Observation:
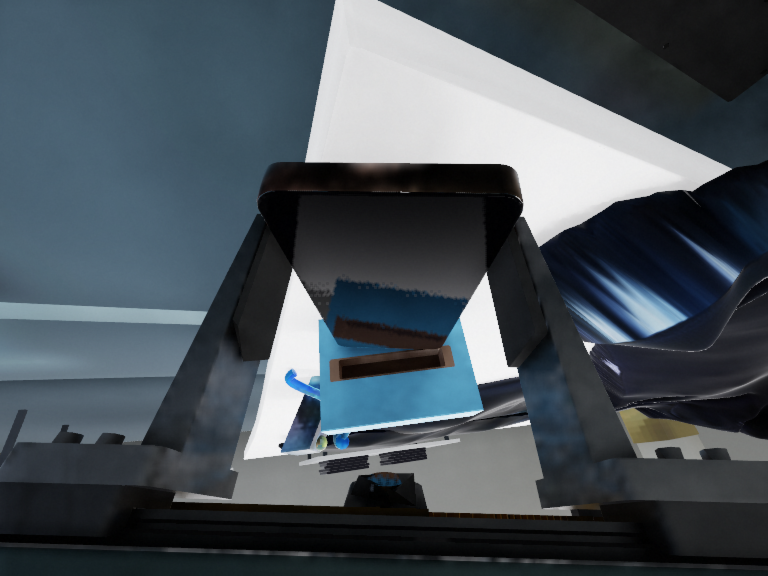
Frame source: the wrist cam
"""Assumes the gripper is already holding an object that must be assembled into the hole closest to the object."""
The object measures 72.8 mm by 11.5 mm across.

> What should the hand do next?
Swing the object's tail end 4° farther from the camera, pivoting on its leading end. Twist it 9° counterclockwise, as seen from its tail end. Shift the object 2.1 mm right and 15.1 mm closer to the camera. Then push it straight in.

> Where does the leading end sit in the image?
(389, 340)

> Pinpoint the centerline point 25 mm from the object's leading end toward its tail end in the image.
(389, 330)

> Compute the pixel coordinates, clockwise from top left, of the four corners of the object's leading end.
(344, 331), (435, 333), (436, 349), (342, 347)

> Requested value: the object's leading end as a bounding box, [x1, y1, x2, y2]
[342, 331, 436, 349]

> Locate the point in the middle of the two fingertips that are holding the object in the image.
(389, 243)

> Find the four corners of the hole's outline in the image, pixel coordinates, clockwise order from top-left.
(338, 360), (441, 347), (445, 365), (339, 379)

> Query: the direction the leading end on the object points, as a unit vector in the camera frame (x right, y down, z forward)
[0.02, 0.42, 0.91]

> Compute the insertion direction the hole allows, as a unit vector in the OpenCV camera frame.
[0.01, 0.48, 0.88]

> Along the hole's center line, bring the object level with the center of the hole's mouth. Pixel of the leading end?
(389, 342)

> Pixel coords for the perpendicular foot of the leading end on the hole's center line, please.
(391, 361)
